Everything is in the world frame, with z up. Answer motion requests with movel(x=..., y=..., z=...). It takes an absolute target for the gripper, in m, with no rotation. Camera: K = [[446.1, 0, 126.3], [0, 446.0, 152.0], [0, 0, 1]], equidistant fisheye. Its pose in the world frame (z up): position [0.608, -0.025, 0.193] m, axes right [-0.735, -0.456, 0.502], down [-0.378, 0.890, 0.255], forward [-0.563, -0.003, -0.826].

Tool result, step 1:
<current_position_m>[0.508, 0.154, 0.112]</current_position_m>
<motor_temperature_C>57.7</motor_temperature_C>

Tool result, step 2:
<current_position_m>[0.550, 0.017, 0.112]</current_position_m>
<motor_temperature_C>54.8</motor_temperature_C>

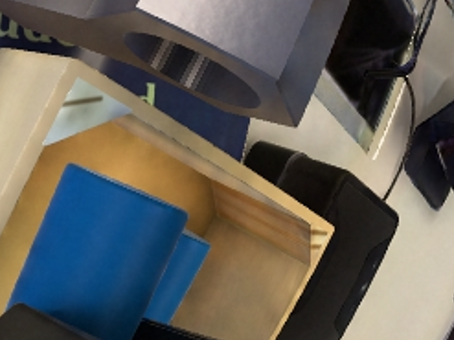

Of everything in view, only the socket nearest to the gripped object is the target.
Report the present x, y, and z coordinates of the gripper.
[0.550, 0.017, 0.112]
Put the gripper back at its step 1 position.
movel(x=0.508, y=0.154, z=0.112)
